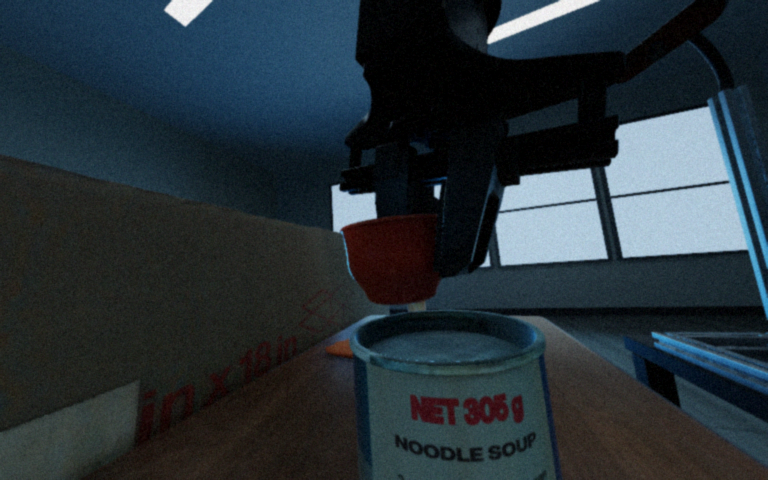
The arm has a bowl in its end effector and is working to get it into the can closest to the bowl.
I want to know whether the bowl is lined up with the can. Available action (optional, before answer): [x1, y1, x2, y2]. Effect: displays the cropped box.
[200, 70, 610, 480]
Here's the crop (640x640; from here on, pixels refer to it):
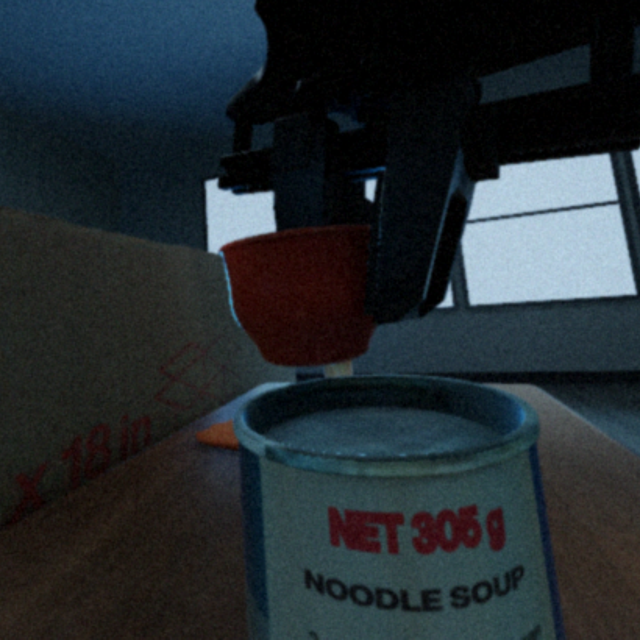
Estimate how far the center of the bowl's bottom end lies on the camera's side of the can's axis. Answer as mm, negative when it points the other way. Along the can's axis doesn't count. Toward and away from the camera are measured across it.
-11
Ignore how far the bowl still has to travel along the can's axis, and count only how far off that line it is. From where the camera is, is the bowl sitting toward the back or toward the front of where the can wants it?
back
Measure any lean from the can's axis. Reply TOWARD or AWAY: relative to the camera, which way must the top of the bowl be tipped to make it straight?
AWAY
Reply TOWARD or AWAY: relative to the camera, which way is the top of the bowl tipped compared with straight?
TOWARD
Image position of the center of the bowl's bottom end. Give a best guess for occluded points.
[315, 357]
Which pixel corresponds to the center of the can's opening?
[371, 400]
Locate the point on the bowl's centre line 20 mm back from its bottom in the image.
[308, 284]
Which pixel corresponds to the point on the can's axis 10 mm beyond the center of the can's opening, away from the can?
[366, 357]
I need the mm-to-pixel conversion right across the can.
4.4
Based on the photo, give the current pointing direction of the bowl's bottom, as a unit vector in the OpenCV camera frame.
[0.10, 0.99, -0.08]
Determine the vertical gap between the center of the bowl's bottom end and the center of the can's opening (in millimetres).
9
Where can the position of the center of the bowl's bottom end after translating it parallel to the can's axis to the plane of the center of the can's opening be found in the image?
[318, 391]
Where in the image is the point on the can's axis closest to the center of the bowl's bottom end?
[367, 361]
